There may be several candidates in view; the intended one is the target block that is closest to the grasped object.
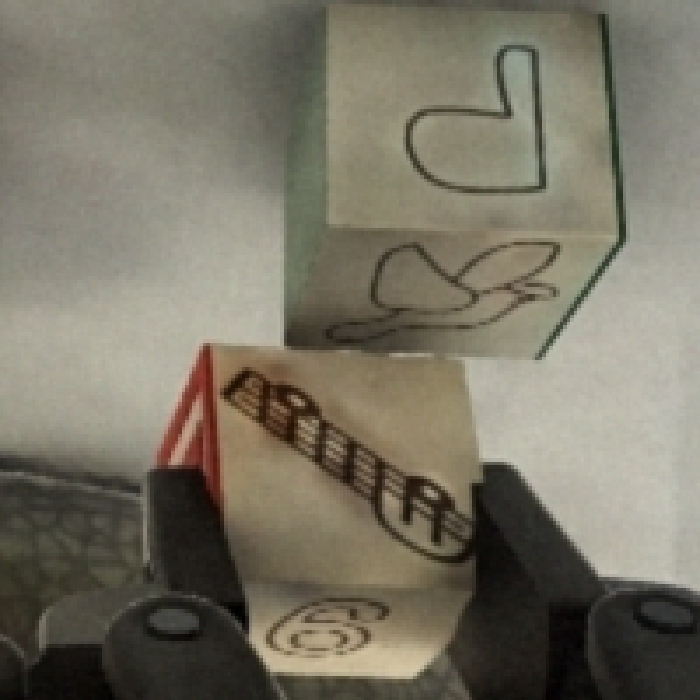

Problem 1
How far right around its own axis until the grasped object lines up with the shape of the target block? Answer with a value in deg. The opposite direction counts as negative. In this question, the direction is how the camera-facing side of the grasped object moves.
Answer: -6.3
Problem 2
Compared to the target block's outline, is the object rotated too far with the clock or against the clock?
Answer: with
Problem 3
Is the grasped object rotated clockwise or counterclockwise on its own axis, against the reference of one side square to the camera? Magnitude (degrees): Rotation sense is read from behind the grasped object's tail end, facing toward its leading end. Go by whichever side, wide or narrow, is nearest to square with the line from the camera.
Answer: 17.5 degrees clockwise
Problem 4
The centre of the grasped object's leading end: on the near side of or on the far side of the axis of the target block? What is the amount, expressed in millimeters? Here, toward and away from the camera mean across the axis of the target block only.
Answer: 15.6 mm to the far side
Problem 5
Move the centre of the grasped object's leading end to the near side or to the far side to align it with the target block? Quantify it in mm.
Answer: 15.6 mm to the near side
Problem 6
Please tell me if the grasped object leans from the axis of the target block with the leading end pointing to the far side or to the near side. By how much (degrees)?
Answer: 4.5 degrees to the far side
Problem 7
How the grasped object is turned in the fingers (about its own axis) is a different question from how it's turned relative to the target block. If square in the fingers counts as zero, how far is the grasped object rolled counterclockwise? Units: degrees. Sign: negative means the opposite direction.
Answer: -6.7
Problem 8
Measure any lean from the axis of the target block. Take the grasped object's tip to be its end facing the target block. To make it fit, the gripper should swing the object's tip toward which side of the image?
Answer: Right
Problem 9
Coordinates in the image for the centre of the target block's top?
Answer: (441, 299)
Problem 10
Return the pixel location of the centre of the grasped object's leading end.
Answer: (302, 410)
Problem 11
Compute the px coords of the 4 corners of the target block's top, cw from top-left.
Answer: (323, 223), (629, 238), (541, 363), (281, 350)
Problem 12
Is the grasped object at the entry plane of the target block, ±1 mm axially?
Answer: No
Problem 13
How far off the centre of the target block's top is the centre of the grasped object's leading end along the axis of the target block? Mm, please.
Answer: 6.1 mm
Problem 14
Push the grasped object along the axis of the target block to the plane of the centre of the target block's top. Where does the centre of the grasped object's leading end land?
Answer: (301, 364)
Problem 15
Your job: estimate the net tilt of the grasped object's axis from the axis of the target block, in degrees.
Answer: 6.0
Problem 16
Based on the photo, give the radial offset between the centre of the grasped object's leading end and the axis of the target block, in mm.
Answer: 22.6
